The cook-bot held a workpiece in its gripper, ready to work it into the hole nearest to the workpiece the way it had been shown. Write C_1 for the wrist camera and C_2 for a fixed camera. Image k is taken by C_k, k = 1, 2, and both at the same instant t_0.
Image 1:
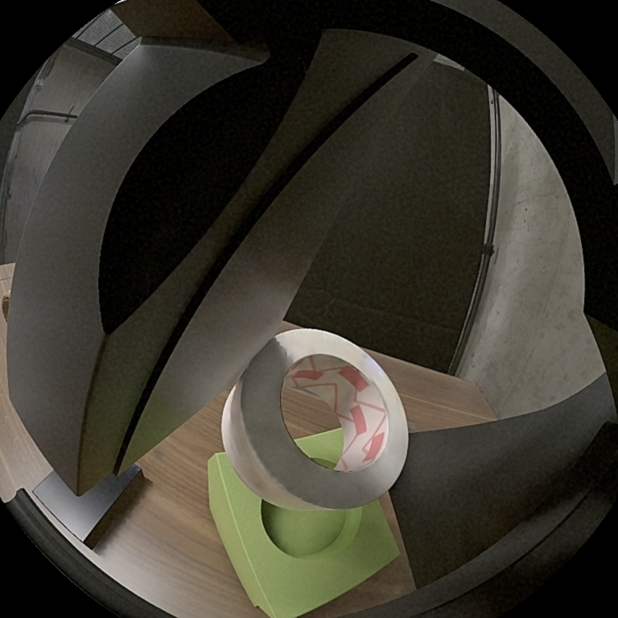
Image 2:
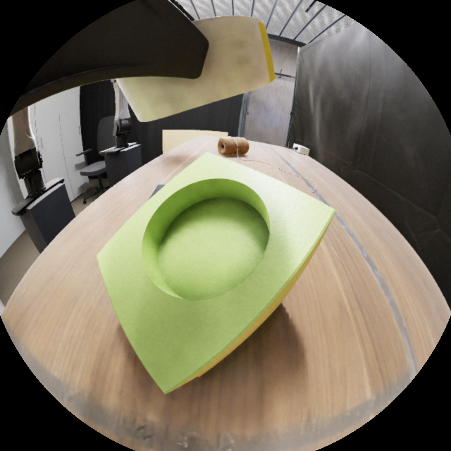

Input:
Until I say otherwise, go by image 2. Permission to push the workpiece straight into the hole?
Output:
No. Shift the workpiece 29 mm left and 37 mm toward the camera. Then guide it straight in.
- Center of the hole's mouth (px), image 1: [316, 508]
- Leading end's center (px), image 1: [301, 431]
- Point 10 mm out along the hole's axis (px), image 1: [325, 508]
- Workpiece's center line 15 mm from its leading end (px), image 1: [320, 420]
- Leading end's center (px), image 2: [203, 89]
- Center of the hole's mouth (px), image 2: [197, 227]
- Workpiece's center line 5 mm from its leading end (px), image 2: [200, 80]
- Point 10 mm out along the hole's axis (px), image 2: [188, 215]
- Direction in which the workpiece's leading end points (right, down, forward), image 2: [0.24, 0.52, 0.82]
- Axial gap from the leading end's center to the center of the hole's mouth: 49 mm
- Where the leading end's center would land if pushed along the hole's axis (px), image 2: [228, 164]
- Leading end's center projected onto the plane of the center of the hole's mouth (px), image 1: [263, 452]
